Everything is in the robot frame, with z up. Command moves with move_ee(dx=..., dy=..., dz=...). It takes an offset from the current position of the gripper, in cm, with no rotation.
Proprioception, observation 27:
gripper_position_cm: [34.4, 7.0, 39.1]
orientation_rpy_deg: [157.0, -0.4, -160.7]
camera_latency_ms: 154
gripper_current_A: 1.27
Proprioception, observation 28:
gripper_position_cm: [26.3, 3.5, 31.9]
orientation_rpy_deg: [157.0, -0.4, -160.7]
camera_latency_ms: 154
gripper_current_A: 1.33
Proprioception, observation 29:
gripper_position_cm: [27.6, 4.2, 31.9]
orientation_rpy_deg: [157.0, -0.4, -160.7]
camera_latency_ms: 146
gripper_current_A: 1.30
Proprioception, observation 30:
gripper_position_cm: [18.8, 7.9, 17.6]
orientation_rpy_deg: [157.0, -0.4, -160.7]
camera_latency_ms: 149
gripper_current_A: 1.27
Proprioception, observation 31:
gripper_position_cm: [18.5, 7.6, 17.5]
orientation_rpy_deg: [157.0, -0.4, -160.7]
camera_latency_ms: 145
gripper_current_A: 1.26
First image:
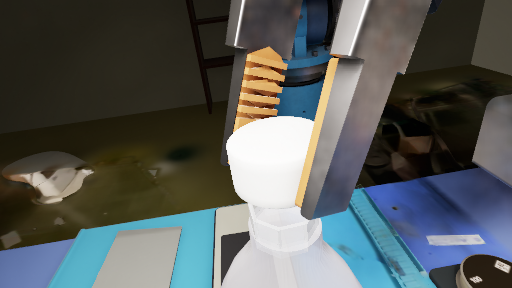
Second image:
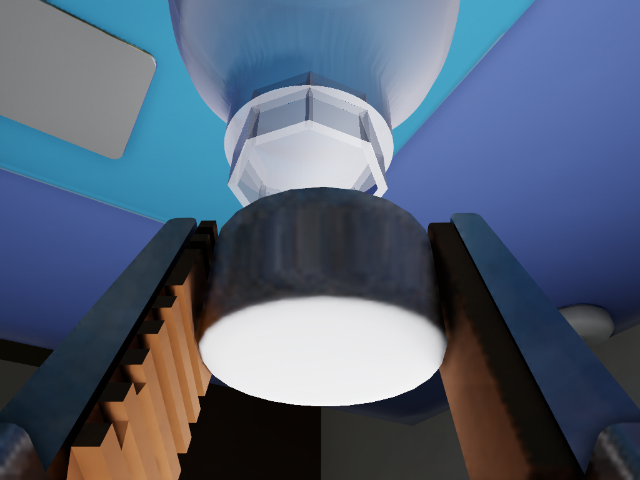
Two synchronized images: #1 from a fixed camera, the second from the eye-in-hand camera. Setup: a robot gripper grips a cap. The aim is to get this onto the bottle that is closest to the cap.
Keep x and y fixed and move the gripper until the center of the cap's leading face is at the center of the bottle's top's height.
move_ee(dx=0.0, dy=0.0, dz=-1.2)
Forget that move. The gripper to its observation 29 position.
move_ee(dx=9.1, dy=-3.4, dz=14.4)
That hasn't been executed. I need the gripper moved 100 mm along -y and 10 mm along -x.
move_ee(dx=-1.0, dy=-10.0, dz=0.0)
